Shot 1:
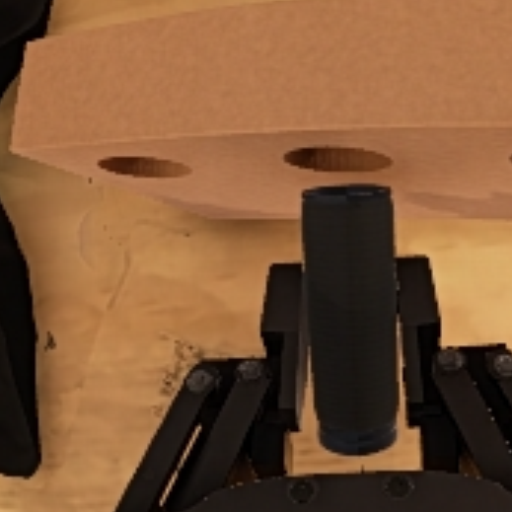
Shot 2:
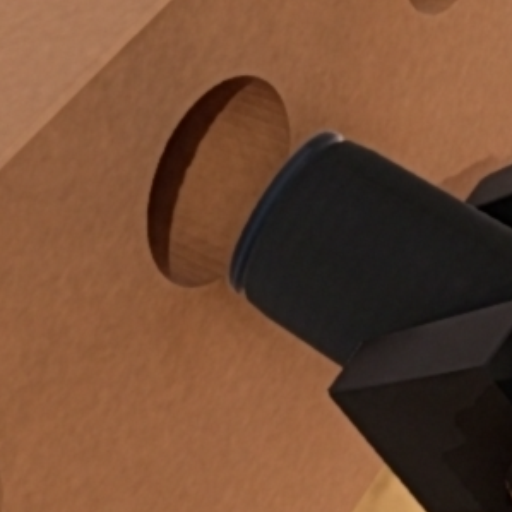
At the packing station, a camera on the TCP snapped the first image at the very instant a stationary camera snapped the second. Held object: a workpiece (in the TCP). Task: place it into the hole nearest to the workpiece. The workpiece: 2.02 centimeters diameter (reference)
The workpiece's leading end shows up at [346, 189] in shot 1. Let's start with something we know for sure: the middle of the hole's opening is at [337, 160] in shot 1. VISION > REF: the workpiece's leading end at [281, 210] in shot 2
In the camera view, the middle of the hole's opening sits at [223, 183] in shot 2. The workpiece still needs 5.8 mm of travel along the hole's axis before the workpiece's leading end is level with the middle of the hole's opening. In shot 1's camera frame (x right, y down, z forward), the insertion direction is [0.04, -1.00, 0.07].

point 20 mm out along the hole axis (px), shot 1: [333, 254]
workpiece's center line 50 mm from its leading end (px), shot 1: [356, 403]
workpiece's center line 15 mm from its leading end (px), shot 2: [407, 288]
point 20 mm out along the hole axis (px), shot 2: [389, 250]
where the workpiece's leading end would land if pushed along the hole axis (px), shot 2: [237, 192]
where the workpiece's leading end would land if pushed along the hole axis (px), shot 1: [347, 163]
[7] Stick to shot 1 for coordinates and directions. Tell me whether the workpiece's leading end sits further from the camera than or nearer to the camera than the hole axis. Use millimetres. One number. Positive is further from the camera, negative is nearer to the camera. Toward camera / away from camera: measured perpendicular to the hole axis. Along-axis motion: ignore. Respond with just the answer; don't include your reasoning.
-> 2.4
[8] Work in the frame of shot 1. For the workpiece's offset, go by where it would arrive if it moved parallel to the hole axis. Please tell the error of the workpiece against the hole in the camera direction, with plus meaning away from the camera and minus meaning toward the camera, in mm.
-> +2.4 mm
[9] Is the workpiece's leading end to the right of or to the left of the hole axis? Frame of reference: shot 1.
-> right
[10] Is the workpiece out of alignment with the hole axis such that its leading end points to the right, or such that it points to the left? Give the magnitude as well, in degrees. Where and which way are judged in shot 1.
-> left, 5°
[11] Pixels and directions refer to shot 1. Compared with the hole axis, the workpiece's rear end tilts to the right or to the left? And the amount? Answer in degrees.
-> right, 5°
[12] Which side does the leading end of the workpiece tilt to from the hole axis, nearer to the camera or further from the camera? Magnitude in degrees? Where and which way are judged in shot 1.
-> nearer, 18°
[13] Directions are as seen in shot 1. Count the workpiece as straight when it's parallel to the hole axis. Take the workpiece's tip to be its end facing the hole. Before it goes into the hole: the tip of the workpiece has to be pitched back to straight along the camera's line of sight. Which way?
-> Away from the lens
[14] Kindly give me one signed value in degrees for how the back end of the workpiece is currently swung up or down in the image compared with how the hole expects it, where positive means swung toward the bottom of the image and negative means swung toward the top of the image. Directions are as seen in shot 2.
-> +10°
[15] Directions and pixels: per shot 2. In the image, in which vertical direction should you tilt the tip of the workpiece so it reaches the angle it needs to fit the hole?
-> Down
